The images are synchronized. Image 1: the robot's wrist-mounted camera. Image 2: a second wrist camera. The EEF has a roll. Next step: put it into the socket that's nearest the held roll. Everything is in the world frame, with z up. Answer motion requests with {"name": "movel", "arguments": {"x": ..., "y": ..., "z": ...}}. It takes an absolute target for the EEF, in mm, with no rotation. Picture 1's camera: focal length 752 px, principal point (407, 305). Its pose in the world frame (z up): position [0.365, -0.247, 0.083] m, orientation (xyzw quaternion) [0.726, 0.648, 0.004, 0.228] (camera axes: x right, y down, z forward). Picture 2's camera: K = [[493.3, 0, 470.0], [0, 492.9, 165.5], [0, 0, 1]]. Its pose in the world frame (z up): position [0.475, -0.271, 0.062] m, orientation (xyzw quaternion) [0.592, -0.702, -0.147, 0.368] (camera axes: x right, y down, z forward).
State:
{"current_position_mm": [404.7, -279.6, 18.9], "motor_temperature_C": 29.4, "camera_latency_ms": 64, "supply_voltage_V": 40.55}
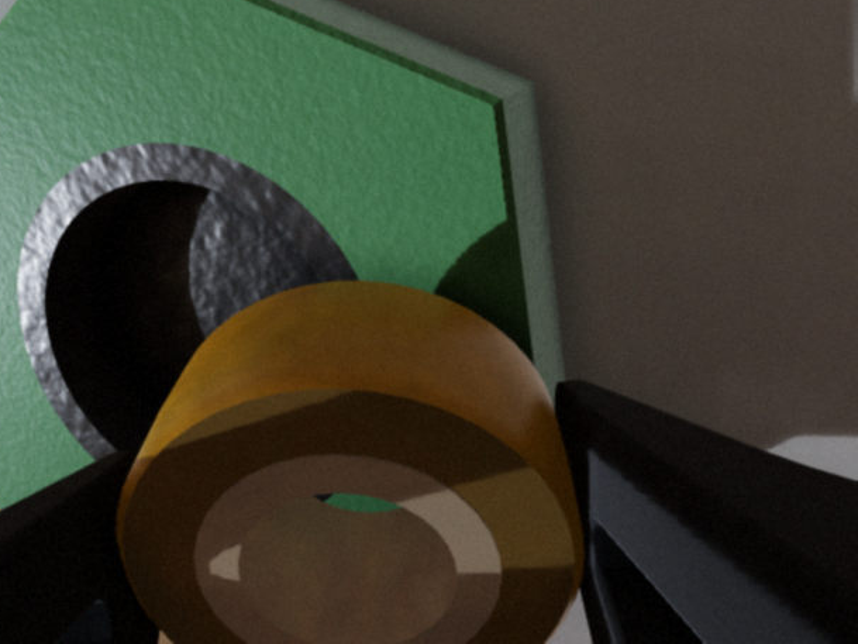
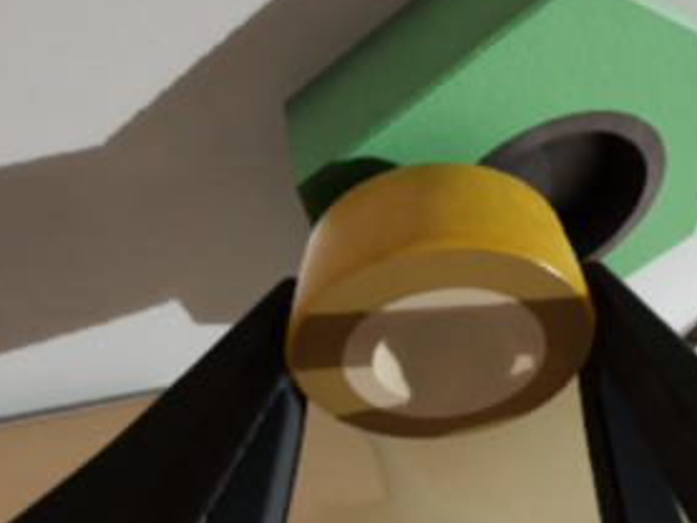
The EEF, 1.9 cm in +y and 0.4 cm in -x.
{"name": "movel", "arguments": {"x": 400.7, "y": -260.6, "z": 18.9}}
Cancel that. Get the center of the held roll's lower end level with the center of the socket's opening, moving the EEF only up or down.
{"name": "movel", "arguments": {"x": 404.7, "y": -279.6, "z": 10.2}}
